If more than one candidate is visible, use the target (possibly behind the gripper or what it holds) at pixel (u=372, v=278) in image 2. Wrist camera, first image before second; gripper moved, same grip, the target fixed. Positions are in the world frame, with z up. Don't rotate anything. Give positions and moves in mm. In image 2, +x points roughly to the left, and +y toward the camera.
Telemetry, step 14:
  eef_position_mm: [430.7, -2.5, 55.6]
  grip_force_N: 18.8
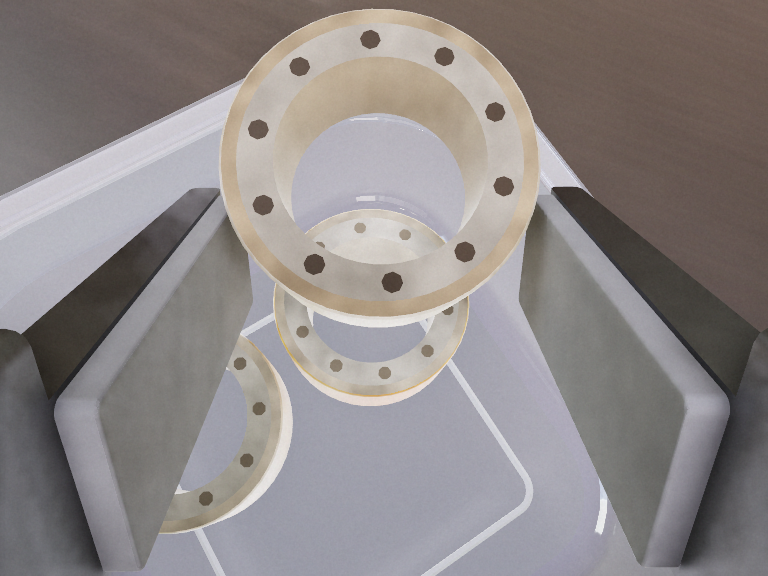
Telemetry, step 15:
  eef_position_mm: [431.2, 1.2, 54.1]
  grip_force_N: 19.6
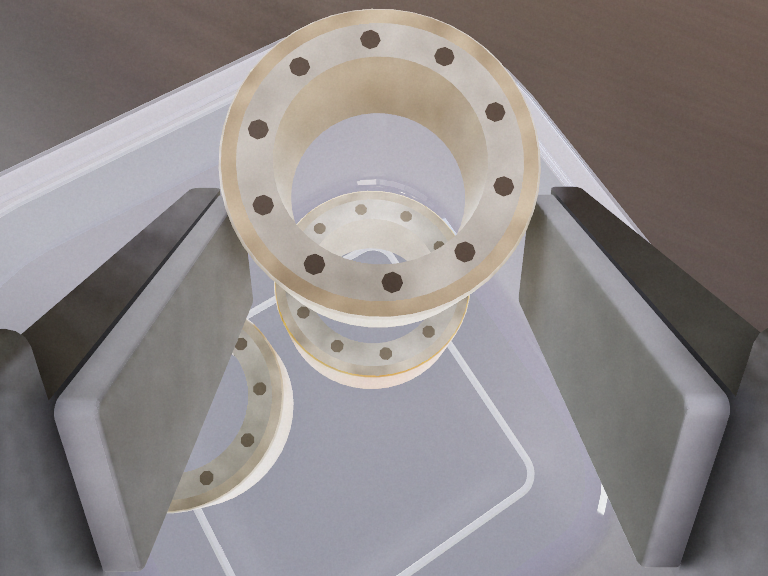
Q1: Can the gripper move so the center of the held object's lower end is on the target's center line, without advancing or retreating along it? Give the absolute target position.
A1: [431.7, 4.1, 54.1]
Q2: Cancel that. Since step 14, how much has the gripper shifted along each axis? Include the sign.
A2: [0.5, 3.7, -1.5]
